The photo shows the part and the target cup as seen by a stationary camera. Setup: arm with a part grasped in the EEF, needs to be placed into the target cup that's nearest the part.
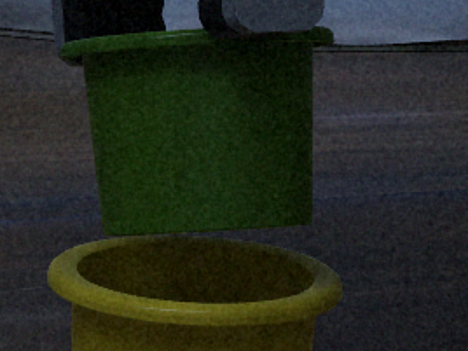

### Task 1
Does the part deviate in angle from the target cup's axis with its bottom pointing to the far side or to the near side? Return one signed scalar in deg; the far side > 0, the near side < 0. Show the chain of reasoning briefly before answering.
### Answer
If it were straight, the part would be seen about 76° from end-on
It's seen about 89° from end-on
Its upper end leans 89 - 76 = 13° to the far side, so its bottom points to the near side
Final answer: -13
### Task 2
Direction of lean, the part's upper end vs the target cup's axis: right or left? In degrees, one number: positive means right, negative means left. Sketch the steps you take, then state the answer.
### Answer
Bottom at (207, 230)
30 mm back along its center line: (198, 69)
If it were straight, that would be at (216, 72)
The difference has a component of 18.2 px left
At about 5.39 px/mm, that's 18.2 / 5.39 = 3.4 mm
Its upper end leans asin(3.4 / 30) = 7° that way, so its bottom points right
Final answer: -7
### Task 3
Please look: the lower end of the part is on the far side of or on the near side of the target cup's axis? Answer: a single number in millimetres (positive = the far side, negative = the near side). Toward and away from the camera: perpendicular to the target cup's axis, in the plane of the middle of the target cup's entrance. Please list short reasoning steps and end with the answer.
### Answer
Bottom at (207, 230), target cup at (195, 269)
Gap along the axis ≈ 7.7 mm
Pushed straight in, it lands at (205, 270)
Its miss has a component of 0.3 px to the far side
Scale that way ≈ 1.37 px/mm
Offset = 0.3 / 1.37 = 0.2 mm
Final answer: 0.2
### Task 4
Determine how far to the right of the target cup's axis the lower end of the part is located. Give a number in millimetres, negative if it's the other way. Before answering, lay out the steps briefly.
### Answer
Bottom at (207, 230), target cup at (195, 269)
Gap along the axis ≈ 7.7 mm
Pushed straight in, it lands at (205, 270)
Its miss has a component of 10.1 px right
Scale that way ≈ 5.35 px/mm
Offset = 10.1 / 5.35 = 1.9 mm
Final answer: 1.9
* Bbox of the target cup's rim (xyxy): [76, 240, 314, 302]
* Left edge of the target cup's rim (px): (76, 263)
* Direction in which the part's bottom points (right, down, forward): [0.06, 1.00, -0.03]
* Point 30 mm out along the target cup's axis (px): (204, 113)
